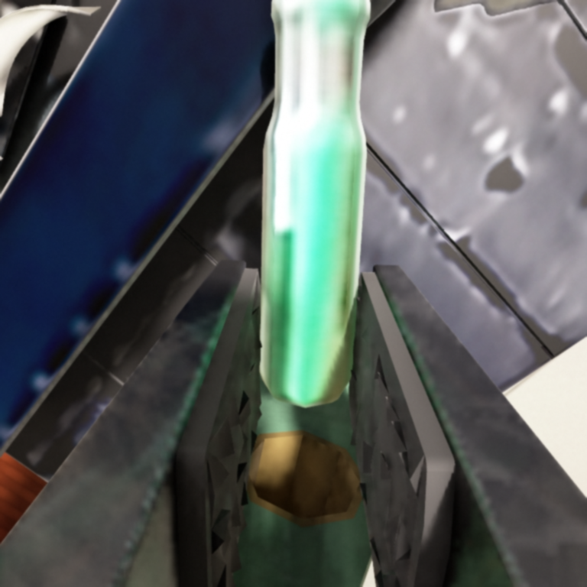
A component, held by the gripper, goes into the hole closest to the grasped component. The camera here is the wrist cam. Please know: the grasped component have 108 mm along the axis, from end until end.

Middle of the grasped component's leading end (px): (305, 387)
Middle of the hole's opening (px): (302, 472)
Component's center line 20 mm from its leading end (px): (310, 264)
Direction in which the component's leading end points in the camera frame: [-0.03, 0.93, 0.36]
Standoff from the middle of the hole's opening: 14.9 mm
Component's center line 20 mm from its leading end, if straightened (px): (333, 267)
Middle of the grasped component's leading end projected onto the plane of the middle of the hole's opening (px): (287, 462)

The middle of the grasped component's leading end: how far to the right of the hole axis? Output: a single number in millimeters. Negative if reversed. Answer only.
-2.8

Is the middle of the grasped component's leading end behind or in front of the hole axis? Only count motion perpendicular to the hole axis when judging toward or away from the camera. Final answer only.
Behind

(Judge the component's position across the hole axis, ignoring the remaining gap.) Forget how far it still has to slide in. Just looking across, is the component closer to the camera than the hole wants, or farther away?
farther away

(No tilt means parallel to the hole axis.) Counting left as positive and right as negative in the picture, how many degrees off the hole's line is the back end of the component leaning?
9°
